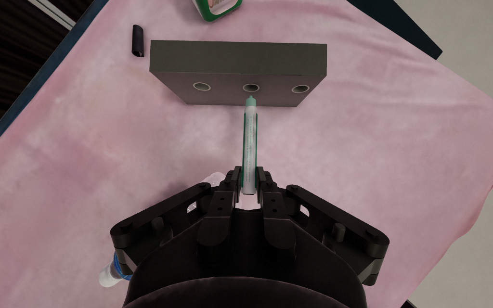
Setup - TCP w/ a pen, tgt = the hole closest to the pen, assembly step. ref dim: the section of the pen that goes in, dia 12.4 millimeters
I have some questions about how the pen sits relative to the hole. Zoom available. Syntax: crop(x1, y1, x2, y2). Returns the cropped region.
crop(210, 50, 310, 150)
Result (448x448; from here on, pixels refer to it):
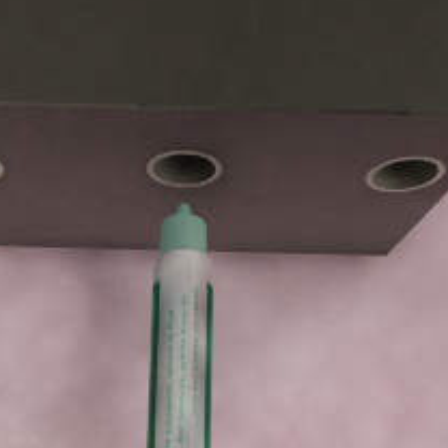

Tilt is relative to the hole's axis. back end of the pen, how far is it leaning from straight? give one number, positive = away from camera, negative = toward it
-13°

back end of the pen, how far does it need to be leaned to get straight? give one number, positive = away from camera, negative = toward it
+13°

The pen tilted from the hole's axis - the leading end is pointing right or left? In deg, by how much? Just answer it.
0°

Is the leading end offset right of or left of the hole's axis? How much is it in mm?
0.2 mm right

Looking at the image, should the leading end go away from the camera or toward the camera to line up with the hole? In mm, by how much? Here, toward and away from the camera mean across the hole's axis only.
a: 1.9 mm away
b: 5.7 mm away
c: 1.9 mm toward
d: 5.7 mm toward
d
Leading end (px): [184, 204]
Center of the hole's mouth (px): [184, 169]
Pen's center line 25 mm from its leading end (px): [181, 285]
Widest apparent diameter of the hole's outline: 63 px
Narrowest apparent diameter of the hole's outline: 30 px
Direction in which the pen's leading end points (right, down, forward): [0.03, -0.97, 0.24]
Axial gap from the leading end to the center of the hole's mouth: 6.9 mm
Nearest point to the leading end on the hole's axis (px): [183, 195]
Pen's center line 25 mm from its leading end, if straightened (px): [181, 293]
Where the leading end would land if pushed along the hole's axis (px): [184, 179]
